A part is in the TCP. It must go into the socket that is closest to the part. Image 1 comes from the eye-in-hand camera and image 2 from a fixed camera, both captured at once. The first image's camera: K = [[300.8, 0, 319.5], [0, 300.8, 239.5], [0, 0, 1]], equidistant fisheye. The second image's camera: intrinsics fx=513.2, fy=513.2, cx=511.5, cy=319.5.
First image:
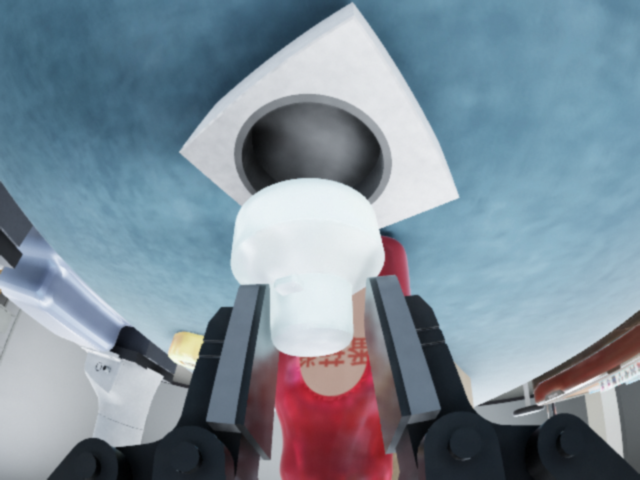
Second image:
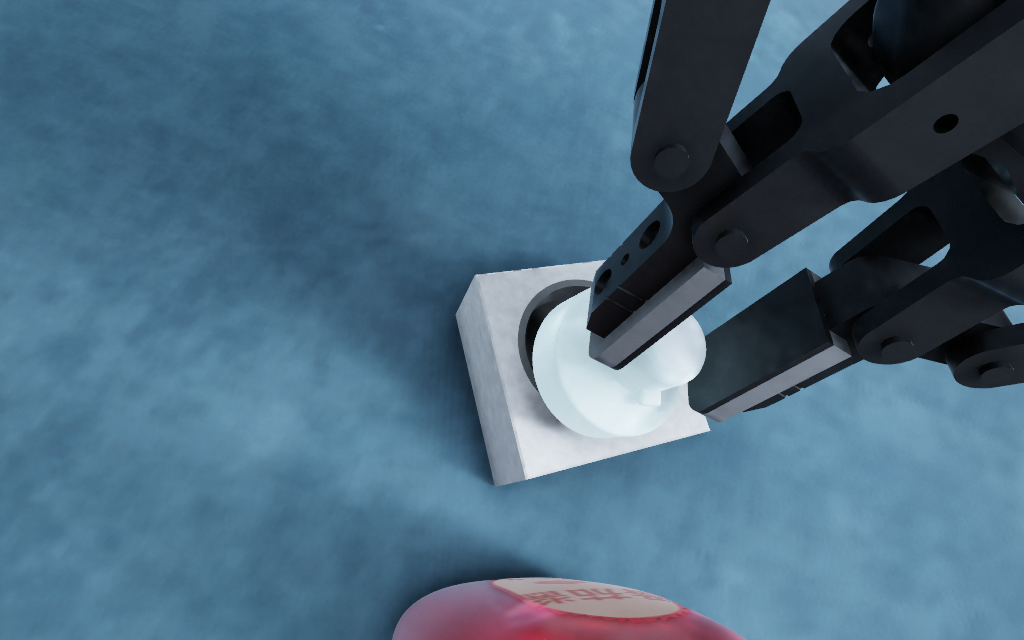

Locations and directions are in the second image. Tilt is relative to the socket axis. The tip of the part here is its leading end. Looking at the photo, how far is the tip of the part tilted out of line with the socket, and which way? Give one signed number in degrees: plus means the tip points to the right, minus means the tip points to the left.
-7°

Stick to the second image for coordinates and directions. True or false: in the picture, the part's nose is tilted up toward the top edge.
True

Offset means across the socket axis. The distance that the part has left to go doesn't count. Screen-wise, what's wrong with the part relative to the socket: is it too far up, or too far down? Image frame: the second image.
It's too far down on the screen.

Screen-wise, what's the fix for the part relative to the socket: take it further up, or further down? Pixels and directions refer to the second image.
Take it further up on the screen.

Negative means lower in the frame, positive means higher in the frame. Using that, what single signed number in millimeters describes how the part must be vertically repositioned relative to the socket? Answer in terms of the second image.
+11.0 mm

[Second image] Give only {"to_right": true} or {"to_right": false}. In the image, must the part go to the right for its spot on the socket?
{"to_right": true}

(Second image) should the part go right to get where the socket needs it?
yes

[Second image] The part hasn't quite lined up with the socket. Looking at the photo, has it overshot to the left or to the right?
It has overshot to the left.
